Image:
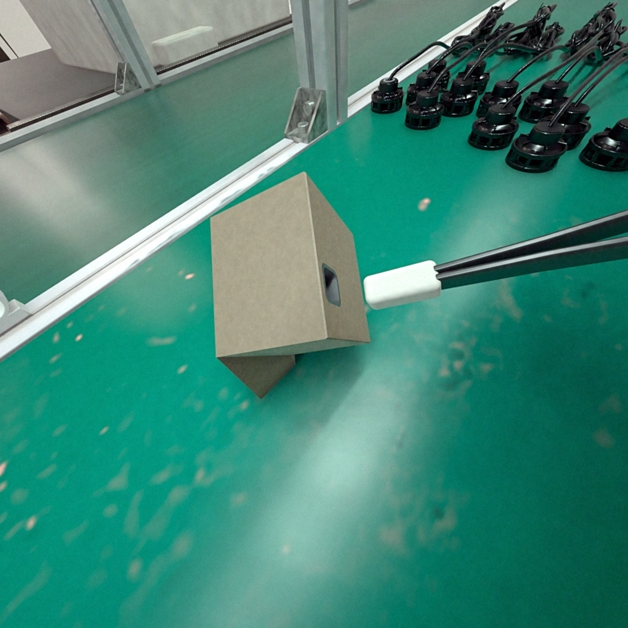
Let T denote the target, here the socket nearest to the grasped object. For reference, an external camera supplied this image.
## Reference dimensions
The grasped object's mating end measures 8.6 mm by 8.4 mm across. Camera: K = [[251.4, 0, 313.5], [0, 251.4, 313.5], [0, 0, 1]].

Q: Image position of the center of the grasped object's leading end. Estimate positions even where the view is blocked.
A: [367, 294]

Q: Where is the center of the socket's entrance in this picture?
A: [331, 285]

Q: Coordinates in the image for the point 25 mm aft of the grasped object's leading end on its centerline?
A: [465, 272]

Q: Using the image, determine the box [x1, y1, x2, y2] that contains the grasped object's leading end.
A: [361, 276, 372, 312]

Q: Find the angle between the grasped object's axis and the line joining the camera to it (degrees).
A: 79

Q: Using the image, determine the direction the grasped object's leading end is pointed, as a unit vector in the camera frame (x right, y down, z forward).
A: [-0.89, 0.19, 0.41]

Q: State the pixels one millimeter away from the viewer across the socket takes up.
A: 1.0

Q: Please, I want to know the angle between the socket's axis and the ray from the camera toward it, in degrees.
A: 71

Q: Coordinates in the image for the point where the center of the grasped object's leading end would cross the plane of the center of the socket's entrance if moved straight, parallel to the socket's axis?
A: [331, 302]

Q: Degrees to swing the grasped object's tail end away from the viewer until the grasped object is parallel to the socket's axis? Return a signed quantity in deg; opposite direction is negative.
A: -1

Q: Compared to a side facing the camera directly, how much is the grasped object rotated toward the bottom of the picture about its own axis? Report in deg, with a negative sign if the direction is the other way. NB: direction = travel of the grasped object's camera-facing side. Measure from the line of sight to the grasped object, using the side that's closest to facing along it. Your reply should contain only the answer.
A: -22

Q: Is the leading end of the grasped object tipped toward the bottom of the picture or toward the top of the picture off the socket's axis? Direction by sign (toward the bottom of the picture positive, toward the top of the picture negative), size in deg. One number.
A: 0

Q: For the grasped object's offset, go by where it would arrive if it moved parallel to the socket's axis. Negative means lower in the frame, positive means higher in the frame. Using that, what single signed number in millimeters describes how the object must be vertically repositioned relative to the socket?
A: +5.2 mm

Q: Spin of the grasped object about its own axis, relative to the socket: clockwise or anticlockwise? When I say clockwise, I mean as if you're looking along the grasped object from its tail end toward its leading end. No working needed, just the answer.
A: Clockwise

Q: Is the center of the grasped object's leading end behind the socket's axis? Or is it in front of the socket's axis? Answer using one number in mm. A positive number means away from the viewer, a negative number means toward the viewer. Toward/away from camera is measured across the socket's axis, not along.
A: -3.9

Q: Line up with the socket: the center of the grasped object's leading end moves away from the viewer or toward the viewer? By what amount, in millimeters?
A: 3.9 mm away
